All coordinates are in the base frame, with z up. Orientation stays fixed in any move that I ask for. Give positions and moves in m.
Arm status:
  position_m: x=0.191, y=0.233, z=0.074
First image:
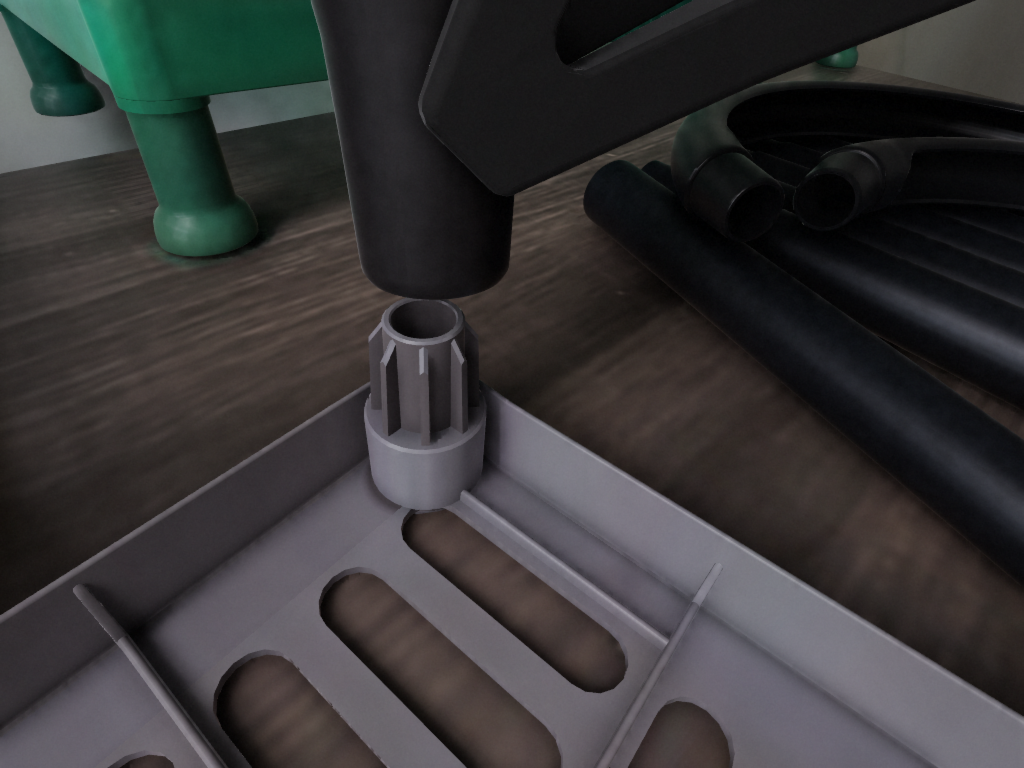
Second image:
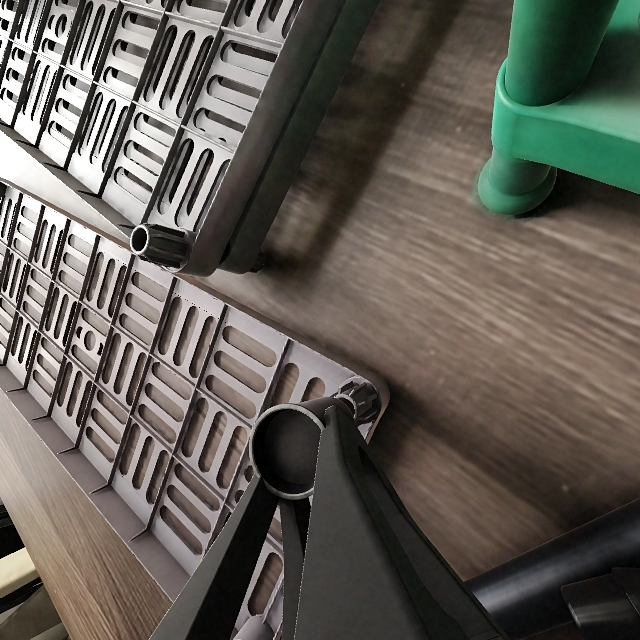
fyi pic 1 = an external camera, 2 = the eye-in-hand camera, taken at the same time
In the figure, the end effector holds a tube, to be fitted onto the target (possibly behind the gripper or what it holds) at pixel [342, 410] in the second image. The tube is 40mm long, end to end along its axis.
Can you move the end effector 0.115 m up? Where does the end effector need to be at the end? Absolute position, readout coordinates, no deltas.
x=0.191, y=0.233, z=0.189
